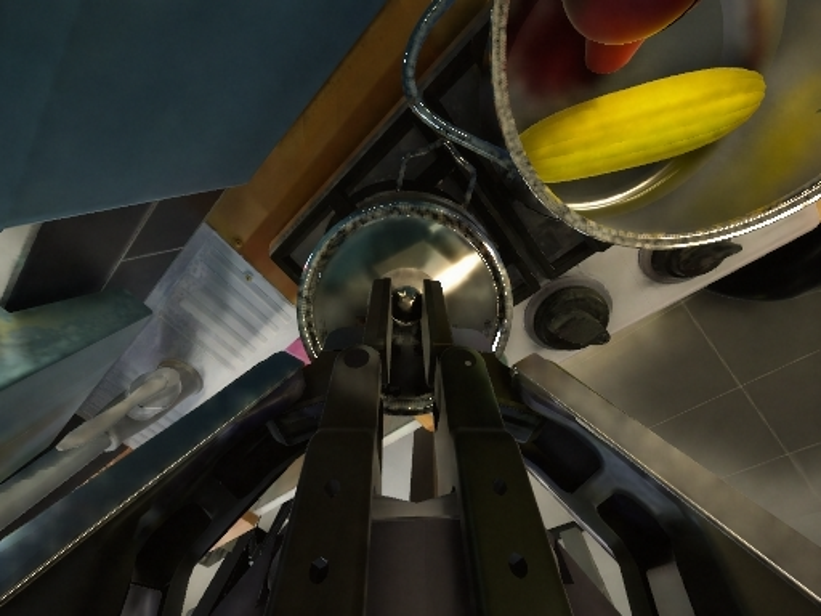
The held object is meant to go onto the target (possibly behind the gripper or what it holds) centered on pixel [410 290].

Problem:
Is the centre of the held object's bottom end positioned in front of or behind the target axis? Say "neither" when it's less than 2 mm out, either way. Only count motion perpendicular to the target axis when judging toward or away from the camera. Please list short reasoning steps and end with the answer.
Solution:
Leading end at [405, 307], target at [410, 290]
Gap along the axis ≈ 23.7 mm
Pushed straight on, it lands at [410, 290]
Its miss has a component of 0.3 px toward the viewer
Scale that way ≈ 1.69 px/mm
Offset = 0.3 / 1.69 = 0.2 mm
So: neither
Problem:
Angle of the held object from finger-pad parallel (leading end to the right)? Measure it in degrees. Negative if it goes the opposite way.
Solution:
1
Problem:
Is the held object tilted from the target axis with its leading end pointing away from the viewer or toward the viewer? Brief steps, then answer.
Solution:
Leading end at [405, 307]
10 mm back along its center line: [405, 306]
If it were straight, that would be at [402, 316]
The difference has a component of 9.3 px toward the viewer
At about 2.08 px/mm, that's 9.3 / 2.08 = 4.5 mm
Its rear end leans asin(4.5 / 10) = 27° that way, so its leading end points away from the viewer
So: away
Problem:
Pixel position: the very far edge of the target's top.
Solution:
[390, 362]
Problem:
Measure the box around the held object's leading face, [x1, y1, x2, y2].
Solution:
[307, 211, 500, 404]
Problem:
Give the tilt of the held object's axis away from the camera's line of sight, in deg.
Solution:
2°
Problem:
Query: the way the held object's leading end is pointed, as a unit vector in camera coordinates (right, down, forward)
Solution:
[-0.03, 0.04, 1.00]
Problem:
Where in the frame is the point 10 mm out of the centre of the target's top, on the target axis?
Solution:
[408, 296]
